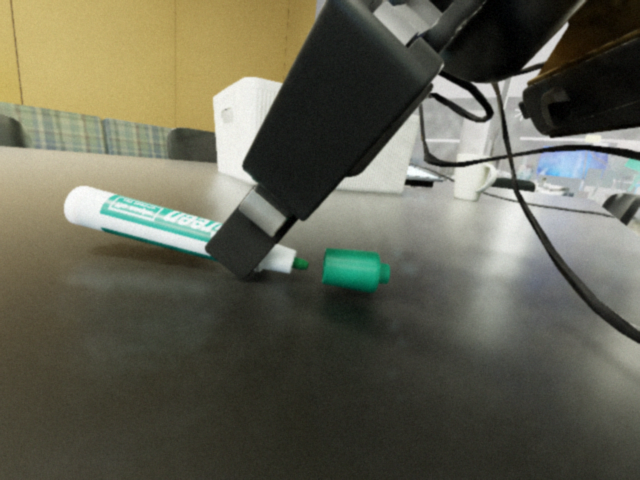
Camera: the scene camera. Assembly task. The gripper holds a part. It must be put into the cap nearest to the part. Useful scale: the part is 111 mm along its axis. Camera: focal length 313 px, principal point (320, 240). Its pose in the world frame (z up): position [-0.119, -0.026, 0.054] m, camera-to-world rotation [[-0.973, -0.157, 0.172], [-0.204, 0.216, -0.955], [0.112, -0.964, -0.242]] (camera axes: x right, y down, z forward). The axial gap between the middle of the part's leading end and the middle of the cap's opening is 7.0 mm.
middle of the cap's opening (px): (324, 265)
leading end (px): (308, 266)
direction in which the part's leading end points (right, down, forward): [0.97, 0.26, -0.02]
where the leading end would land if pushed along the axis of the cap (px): (323, 267)

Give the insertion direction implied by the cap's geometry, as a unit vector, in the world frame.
[-0.98, -0.20, 0.00]

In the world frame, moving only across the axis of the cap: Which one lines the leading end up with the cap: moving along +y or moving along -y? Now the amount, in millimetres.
7.3 mm +y

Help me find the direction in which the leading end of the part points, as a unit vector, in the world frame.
[-0.98, -0.12, -0.14]

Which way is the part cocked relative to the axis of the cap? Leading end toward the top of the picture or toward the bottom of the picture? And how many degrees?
8.8° down

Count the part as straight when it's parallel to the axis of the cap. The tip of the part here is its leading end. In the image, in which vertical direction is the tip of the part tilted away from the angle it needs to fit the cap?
Down

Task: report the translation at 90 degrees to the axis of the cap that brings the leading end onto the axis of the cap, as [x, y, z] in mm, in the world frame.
[-1.5, 7.3, 3.7]

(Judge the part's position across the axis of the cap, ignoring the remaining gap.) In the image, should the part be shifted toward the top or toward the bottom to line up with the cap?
Toward the top

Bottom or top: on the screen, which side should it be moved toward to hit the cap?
top
